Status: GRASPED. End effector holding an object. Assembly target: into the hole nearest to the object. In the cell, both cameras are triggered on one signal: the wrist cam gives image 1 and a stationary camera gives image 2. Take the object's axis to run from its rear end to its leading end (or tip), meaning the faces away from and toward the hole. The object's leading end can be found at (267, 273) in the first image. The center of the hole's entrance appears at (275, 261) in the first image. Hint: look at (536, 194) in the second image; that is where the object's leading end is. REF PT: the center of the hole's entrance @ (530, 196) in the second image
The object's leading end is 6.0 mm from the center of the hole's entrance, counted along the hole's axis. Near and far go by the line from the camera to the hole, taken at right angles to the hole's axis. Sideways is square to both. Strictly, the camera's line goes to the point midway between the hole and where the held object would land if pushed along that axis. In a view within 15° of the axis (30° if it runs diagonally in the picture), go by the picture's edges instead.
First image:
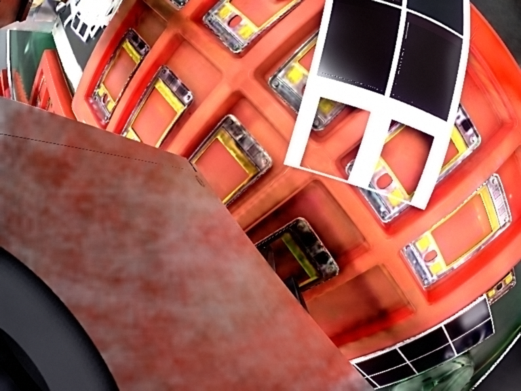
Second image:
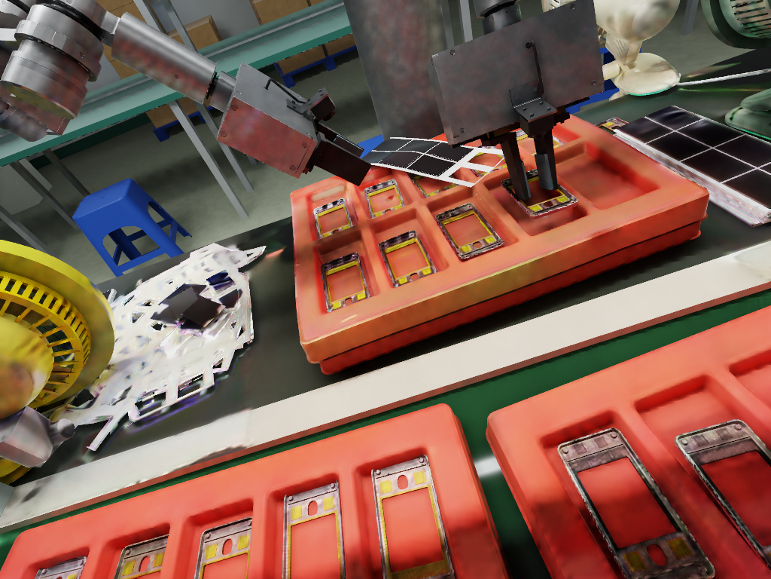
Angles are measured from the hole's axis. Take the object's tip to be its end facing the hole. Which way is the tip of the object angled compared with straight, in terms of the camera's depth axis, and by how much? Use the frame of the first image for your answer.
Away from the camera, 4.6°
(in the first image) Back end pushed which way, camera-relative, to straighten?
Away from the camera.
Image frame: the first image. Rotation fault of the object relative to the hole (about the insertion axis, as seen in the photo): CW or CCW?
CW
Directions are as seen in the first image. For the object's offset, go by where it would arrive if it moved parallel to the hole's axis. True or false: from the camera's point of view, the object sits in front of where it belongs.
False
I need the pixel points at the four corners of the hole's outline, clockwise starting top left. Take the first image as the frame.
(199, 265), (315, 173), (373, 248), (247, 315)
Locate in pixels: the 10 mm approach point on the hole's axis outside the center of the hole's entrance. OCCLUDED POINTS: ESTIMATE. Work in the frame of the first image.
(271, 268)
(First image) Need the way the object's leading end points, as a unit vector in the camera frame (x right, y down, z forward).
[0.26, -0.22, 0.94]
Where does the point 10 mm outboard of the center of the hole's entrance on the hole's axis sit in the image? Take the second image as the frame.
(529, 188)
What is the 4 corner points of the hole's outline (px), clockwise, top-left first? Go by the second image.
(480, 182), (528, 163), (590, 213), (531, 235)
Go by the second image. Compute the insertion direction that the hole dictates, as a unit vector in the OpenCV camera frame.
[0.28, 0.69, 0.67]
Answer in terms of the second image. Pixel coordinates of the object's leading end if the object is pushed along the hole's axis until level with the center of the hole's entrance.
(536, 198)
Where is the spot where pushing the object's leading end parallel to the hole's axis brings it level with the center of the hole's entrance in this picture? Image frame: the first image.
(269, 269)
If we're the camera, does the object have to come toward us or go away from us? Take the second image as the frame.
away from us
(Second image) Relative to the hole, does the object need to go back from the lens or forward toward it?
Back from the lens, 6.3 mm.
